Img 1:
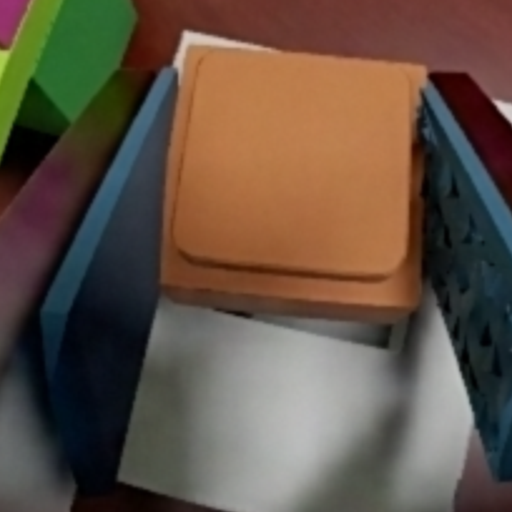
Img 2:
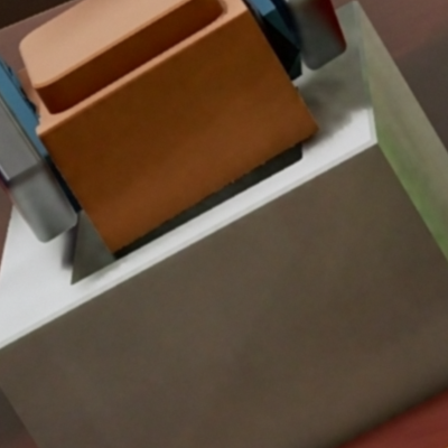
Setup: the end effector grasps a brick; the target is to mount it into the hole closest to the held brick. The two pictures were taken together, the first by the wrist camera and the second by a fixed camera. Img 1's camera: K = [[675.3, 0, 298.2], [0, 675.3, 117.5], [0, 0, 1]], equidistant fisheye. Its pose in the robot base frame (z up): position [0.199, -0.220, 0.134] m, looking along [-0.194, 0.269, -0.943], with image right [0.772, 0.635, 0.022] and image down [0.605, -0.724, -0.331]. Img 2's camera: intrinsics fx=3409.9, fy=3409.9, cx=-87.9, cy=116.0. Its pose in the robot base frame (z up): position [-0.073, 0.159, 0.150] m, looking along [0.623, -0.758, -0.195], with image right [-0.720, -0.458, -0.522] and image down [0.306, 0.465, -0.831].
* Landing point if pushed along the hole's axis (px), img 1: (292,212)
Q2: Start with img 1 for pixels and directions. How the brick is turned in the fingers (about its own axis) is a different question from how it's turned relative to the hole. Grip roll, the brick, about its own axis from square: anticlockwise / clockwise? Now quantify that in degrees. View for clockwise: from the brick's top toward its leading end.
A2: Clockwise, 5°
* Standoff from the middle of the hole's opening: 2.1 mm
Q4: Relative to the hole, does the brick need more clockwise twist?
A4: Yes.
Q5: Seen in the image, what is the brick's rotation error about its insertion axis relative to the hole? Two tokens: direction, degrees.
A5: anticlockwise 8
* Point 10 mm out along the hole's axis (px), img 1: (315,200)
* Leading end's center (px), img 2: (198,159)
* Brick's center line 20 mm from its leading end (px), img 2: (124,37)
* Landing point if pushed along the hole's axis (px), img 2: (206,171)
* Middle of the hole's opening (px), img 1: (312,214)
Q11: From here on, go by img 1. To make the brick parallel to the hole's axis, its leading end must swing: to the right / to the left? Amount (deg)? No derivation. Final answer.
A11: 0°
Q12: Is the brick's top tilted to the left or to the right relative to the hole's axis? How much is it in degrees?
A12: 0°
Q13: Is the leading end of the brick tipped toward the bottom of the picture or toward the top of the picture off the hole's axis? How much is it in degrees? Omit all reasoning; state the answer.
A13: Down, 4°
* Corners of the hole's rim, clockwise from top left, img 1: (229,84), (443,133), (401,352), (170,298)
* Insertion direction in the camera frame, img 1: [-0.02, 0.33, 0.94]
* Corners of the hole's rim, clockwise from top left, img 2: (81,204), (297,85), (302,159), (70,286)
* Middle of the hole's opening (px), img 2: (187,183)
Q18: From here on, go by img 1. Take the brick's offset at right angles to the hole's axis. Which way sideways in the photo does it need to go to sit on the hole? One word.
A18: right
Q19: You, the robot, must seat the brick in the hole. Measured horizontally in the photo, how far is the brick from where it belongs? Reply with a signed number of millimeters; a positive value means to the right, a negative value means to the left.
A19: -3.0 mm
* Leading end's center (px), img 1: (292,209)
